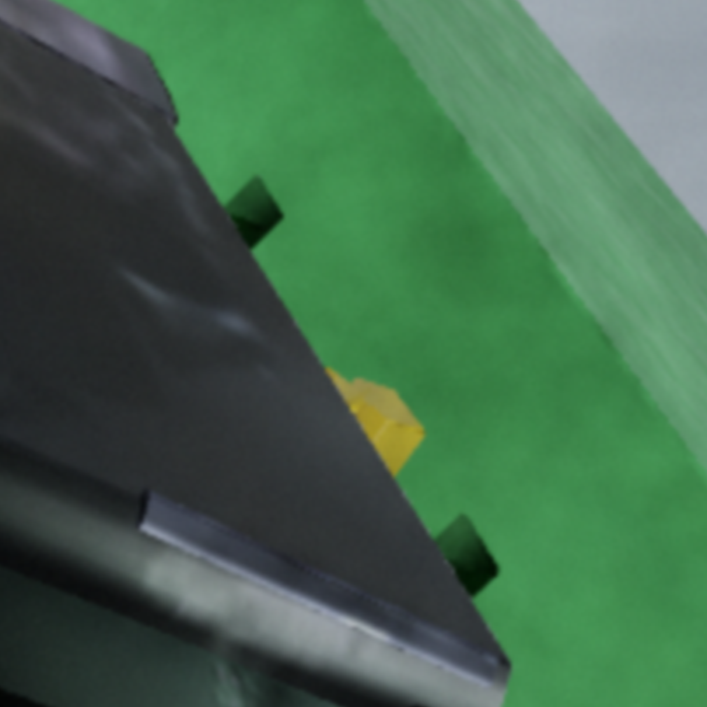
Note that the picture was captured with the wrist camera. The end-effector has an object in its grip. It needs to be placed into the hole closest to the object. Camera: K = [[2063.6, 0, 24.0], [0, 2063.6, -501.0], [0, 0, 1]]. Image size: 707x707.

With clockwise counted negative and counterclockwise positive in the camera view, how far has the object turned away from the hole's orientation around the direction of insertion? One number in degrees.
+8°
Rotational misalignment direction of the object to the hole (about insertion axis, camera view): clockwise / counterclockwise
counterclockwise
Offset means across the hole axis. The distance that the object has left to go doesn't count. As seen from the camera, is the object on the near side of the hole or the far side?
near
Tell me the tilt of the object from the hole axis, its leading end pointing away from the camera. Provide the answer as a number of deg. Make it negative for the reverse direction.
-7
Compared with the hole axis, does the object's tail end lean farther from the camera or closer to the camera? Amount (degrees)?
7° farther
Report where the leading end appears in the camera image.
(393, 435)
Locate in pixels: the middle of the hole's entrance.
(459, 562)
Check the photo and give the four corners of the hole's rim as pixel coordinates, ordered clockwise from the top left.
(417, 554), (464, 510), (501, 571), (453, 616)
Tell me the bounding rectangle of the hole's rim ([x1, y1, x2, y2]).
[417, 510, 501, 616]
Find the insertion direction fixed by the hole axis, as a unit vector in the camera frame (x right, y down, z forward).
[0.65, 0.45, 0.61]
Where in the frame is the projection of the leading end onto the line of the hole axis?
(357, 536)
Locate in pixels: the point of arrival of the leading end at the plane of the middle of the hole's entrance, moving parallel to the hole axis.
(492, 467)
